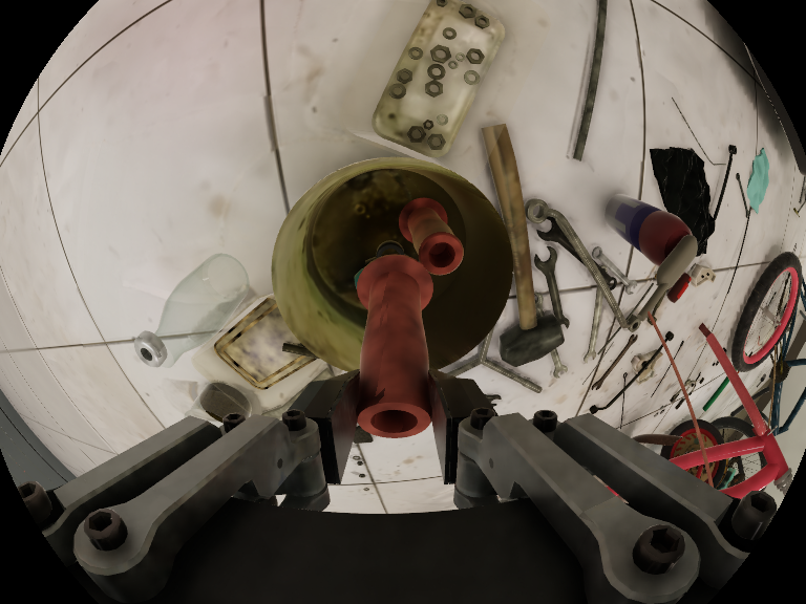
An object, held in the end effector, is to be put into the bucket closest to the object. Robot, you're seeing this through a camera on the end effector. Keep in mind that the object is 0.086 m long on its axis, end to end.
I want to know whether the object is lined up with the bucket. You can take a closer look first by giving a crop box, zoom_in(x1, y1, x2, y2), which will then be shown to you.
zoom_in(150, 20, 600, 470)
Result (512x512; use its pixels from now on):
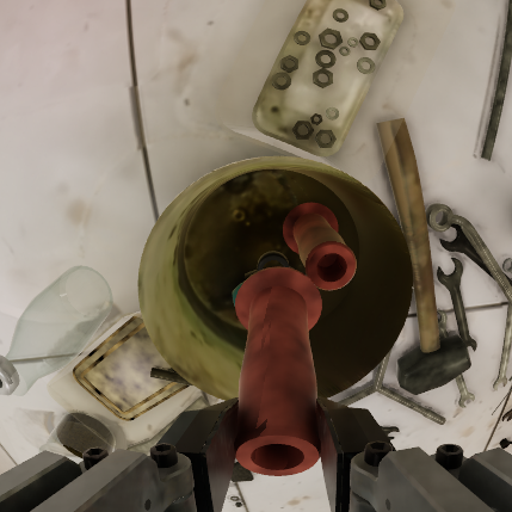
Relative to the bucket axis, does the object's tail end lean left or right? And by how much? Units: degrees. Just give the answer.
4 degrees left
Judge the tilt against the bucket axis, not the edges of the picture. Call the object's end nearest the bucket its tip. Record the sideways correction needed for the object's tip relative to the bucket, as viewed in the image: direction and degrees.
Left, 4°
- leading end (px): (278, 303)
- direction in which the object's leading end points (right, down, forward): [-0.02, -0.60, 0.80]
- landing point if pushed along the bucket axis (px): (276, 286)
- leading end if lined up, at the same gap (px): (279, 322)
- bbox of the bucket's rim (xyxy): [139, 158, 410, 406]
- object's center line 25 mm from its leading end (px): (278, 335)
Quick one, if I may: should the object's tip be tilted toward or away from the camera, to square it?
Away
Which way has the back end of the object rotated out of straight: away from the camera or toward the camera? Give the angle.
Away from the camera, 7°
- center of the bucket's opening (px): (277, 304)
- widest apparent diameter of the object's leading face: 84 px
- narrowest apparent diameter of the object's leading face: 70 px
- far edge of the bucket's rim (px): (288, 406)
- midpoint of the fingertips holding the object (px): (278, 405)
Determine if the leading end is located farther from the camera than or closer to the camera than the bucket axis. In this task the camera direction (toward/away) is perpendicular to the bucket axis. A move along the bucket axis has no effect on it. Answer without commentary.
closer
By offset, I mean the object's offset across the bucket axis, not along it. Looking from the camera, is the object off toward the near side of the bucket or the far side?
Near side
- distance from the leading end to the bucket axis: 0.0109 m
